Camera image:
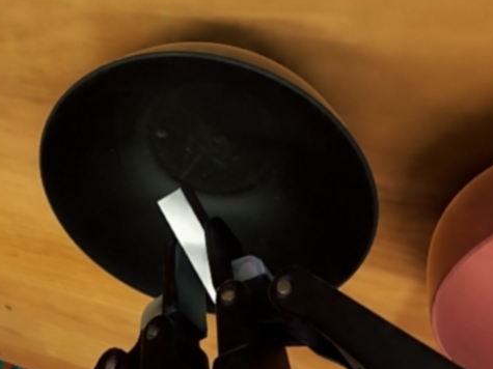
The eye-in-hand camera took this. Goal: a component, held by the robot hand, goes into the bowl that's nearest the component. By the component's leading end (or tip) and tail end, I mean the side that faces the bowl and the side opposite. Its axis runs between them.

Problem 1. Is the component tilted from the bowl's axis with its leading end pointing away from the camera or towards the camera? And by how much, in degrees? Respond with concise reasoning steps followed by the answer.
If it were straight, the component would be seen about 50° from end-on
It's seen about 19° from end-on
Its tail end leans 50 - 19 = 31° towards the camera, so its leading end points away from the camera
Answer: 31° away

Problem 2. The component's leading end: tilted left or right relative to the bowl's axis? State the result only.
Right

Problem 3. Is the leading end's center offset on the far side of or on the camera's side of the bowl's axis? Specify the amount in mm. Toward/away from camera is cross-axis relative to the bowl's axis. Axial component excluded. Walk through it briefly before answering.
Leading end at (208, 241), bowl at (190, 211)
Gap along the axis ≈ 13.9 mm
Pushed straight in, it lands at (213, 220)
Its miss has a component of 1.6 px away from the camera
Scale that way ≈ 1.39 px/mm
Offset = 1.6 / 1.39 = 1.2 mm
Answer: 1.2 mm to the far side
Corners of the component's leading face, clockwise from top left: (166, 194), (188, 181), (252, 291), (228, 303)
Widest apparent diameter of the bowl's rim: 341 px
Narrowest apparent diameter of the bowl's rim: 245 px
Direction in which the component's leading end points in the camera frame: [0.24, 0.01, 0.97]
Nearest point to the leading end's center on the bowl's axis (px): (184, 232)
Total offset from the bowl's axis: 12.2 mm
